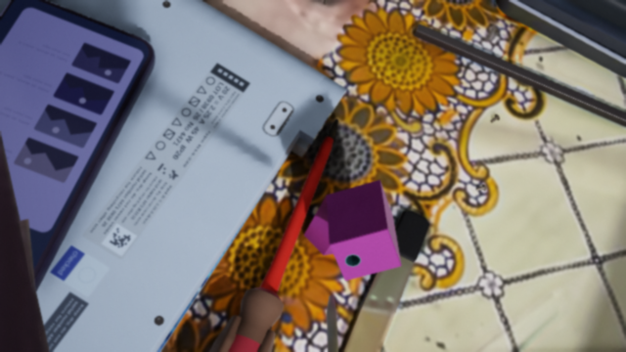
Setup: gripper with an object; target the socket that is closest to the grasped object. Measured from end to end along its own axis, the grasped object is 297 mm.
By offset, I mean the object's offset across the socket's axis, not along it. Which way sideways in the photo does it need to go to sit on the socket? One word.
right

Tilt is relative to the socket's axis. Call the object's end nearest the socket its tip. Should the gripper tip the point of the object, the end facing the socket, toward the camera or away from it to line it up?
Toward the camera

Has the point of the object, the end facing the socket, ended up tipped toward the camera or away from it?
Away from it

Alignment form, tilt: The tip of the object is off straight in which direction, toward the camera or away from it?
The tip is off straight by 10° away from the camera.
